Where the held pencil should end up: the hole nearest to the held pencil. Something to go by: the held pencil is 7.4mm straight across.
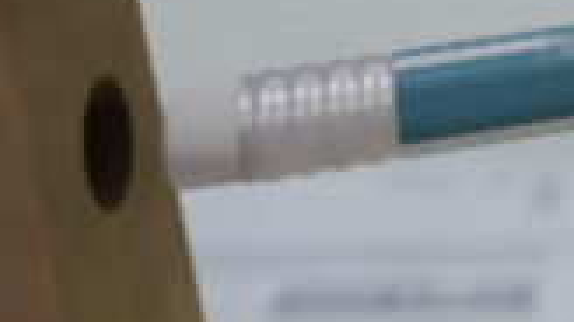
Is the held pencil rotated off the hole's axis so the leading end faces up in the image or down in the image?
Up
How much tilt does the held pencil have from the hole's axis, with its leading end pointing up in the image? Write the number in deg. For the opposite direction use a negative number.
+3
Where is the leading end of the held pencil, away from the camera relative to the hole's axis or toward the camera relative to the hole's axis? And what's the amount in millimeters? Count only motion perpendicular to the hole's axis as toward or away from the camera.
Toward, 2.0 mm
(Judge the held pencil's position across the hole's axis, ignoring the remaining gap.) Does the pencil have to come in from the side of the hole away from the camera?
No
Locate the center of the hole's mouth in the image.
[109, 142]
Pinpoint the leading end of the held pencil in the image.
[169, 141]
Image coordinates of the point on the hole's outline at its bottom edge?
[113, 212]
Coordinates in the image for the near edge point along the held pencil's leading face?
[156, 144]
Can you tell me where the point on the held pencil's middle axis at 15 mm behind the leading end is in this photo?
[395, 105]
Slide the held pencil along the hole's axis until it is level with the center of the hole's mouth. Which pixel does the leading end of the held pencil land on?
[98, 155]
